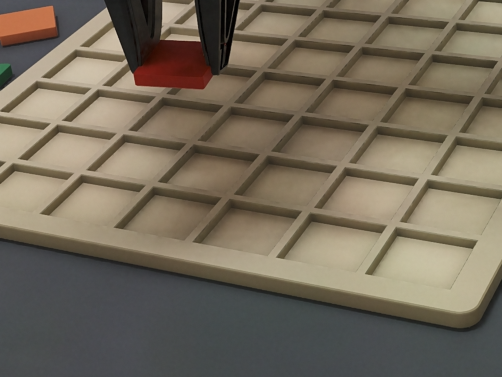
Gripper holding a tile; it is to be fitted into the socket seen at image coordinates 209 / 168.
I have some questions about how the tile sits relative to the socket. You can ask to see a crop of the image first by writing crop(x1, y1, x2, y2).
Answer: crop(80, 0, 310, 230)
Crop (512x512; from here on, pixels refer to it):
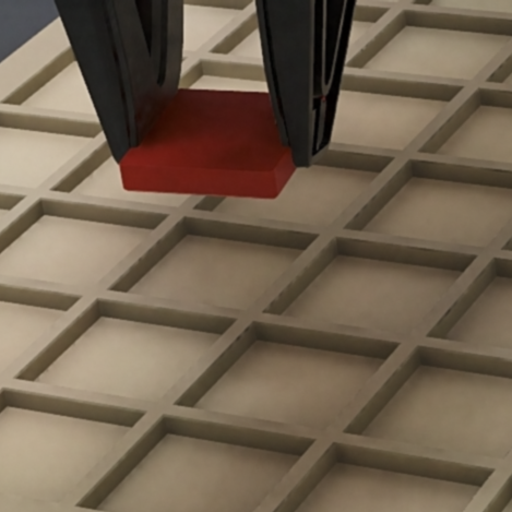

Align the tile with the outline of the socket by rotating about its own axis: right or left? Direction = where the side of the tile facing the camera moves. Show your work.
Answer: Across its lower end, its midline runs from (152, 152) to (304, 160)
Matched to the socket, that would run from (157, 147) to (299, 166)
So it's rolled about 8° right
Answer: left

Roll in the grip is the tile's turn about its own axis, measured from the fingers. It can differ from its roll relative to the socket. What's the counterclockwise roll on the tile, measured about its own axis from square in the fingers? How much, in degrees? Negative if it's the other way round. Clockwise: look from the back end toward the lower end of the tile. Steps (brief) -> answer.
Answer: Across its lower end, its midline runs from (152, 152) to (304, 160)
Square in the fingers, that would run from (149, 157) to (306, 155)
So it's rolled about 7° clockwise
Answer: -7

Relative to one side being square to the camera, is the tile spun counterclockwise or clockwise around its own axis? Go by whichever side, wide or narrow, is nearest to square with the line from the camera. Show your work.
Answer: Across its lower end, its midline runs from (152, 152) to (304, 160)
Square to the camera, that would run from (146, 169) to (308, 143)
So it's rolled about 25° clockwise
Answer: clockwise

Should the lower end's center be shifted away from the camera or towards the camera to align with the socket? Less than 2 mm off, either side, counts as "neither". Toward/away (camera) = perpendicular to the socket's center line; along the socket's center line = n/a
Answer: towards

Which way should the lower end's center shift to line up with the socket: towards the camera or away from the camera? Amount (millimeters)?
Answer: towards, 10.6 mm
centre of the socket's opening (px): (288, 373)
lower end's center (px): (227, 156)
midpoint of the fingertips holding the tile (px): (226, 145)
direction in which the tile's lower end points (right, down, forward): [0.11, 0.83, 0.54]
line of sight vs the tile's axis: 63°
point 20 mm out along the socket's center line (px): (271, 262)
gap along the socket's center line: 33.7 mm
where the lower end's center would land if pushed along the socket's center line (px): (256, 344)
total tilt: 2°
